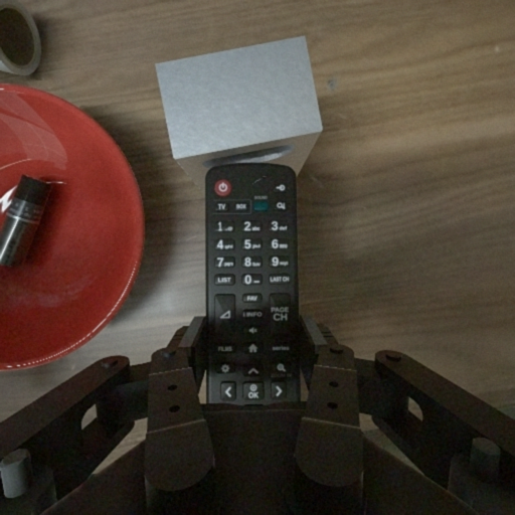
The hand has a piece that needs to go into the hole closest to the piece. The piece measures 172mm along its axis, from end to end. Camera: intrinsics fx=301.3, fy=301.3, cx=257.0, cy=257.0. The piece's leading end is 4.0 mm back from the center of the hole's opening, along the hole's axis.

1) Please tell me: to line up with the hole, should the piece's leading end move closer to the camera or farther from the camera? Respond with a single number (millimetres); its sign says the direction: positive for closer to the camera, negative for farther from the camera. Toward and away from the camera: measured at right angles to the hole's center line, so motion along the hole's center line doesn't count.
-2.1
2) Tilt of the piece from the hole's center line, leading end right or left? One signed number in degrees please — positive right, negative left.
10
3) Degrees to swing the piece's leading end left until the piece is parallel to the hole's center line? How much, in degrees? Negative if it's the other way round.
10
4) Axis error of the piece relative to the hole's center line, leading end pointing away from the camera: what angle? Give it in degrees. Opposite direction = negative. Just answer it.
1
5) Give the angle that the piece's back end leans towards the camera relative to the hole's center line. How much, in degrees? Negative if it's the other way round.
1
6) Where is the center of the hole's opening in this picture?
(248, 158)
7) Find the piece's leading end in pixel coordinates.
(250, 164)
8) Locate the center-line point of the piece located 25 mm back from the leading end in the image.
(251, 214)
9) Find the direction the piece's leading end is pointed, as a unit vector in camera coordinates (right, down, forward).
[-0.01, -1.00, 0.00]
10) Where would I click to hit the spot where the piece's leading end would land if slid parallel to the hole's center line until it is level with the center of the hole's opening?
(249, 157)
